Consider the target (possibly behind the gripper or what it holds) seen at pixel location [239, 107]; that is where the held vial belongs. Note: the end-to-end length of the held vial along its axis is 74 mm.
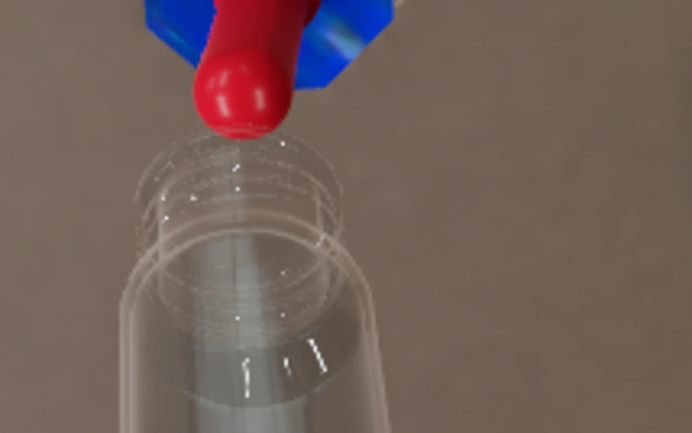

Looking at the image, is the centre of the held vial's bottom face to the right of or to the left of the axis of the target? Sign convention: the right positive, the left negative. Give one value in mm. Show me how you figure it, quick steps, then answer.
Leading end at (238, 202), target at (239, 107)
Gap along the axis ≈ 30.0 mm
Pushed straight on, it lands at (261, 94)
Its miss has a component of 19.2 px to the right
Scale that way ≈ 8.03 px/mm
Offset = 19.2 / 8.03 = 2.4 mm
Answer: +2.4

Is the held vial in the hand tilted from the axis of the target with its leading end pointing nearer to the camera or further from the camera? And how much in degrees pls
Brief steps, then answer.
Leading end at (238, 202)
30 mm back along its center line: (250, 392)
If it were straight, that would be at (208, 335)
The difference has a component of 50.7 px further from the camera
At about 8.52 px/mm, that's 50.7 / 8.52 = 6.0 mm
Its back end leans asin(6.0 / 30) = 12° that way, so its leading end points nearer to the camera
Answer: nearer, 12°

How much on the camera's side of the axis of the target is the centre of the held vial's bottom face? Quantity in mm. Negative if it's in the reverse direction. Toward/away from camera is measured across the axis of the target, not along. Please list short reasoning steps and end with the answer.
Leading end at (238, 202), target at (239, 107)
Gap along the axis ≈ 30.0 mm
Pushed straight on, it lands at (261, 94)
Its miss has a component of 17.4 px nearer to the camera
Scale that way ≈ 7.27 px/mm
Offset = 17.4 / 7.27 = 2.4 mm
Answer: +2.4

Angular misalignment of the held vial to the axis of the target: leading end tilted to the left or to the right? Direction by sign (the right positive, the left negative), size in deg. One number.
-10
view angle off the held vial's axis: 40°
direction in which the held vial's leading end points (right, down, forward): [0.03, -0.59, 0.80]
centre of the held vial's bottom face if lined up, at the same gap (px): (213, 215)
